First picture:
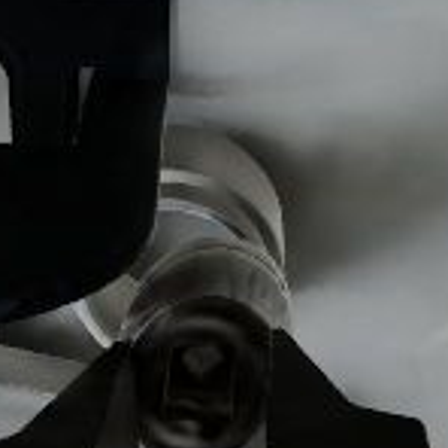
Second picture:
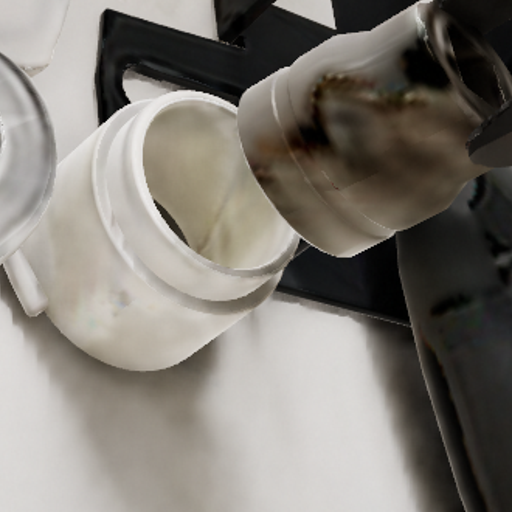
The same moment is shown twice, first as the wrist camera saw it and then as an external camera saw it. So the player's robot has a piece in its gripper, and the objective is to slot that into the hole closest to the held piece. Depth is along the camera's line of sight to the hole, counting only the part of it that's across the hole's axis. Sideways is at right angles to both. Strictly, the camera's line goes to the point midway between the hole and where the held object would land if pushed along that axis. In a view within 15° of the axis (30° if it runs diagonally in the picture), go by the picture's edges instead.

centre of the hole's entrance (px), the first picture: (172, 287)
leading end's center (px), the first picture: (208, 320)
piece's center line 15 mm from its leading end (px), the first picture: (204, 369)
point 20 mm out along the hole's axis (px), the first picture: (164, 380)
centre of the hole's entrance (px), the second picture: (221, 182)
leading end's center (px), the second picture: (299, 173)
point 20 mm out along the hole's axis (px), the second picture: (334, 85)
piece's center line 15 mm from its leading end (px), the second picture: (410, 105)
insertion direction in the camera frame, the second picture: [-0.61, 0.59, 0.53]
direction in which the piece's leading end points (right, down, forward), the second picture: [-0.75, 0.52, 0.41]
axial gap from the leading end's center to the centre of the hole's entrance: 10.6 mm
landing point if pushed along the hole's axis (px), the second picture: (240, 222)
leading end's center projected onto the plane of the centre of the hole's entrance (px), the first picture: (210, 273)

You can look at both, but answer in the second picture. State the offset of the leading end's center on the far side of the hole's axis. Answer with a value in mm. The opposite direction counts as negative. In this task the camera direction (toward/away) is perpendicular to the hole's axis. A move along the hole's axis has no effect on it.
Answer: -1.9

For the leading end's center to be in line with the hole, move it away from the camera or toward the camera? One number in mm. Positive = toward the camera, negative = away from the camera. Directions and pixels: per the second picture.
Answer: -1.9

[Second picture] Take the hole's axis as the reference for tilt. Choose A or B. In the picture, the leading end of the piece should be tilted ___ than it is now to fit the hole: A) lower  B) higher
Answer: A

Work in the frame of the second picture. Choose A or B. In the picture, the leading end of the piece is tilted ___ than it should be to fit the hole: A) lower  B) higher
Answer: B

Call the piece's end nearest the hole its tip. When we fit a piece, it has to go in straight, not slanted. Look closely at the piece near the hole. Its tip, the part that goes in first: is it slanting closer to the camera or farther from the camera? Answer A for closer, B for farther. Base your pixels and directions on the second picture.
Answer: A

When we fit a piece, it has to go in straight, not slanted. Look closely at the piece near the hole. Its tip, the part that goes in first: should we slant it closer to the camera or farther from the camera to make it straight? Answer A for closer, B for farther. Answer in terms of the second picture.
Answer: B

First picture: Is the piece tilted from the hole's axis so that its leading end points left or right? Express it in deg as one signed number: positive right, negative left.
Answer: 1

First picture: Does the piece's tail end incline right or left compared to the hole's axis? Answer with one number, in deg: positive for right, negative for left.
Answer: -1
